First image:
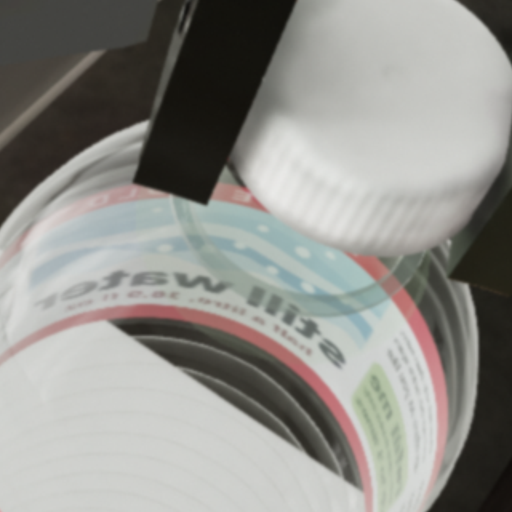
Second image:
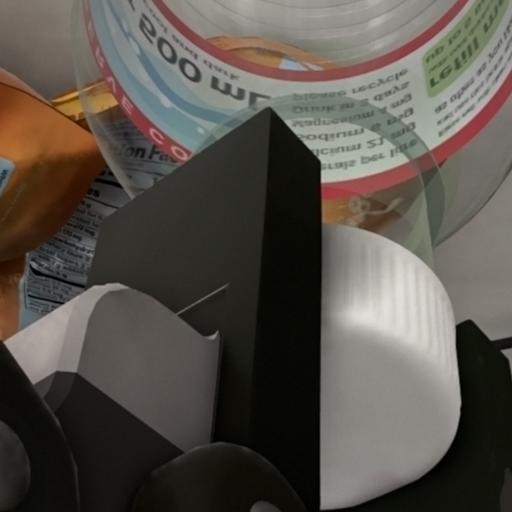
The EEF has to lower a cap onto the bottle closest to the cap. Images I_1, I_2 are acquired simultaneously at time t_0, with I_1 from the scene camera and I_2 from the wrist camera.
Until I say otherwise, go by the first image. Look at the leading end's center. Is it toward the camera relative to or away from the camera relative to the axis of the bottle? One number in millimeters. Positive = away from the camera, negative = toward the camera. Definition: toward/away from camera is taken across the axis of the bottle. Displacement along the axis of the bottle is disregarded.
-1.4
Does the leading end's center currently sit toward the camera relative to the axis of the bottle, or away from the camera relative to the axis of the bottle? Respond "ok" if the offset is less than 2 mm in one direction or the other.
ok
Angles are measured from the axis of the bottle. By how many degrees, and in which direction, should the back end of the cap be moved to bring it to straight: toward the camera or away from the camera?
1.5°, away from the camera
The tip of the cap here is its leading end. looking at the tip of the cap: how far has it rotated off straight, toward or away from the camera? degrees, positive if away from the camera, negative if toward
+1.5°
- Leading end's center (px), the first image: (361, 138)
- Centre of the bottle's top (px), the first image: (306, 197)
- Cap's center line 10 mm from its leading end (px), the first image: (390, 80)
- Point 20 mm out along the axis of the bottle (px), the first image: (358, 86)
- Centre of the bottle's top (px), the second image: (310, 217)
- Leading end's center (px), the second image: (309, 333)
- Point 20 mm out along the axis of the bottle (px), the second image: (311, 352)
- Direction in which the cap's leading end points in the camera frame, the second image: [0.05, -0.66, 0.75]
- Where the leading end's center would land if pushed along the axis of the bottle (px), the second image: (308, 237)
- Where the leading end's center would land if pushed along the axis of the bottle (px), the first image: (322, 216)
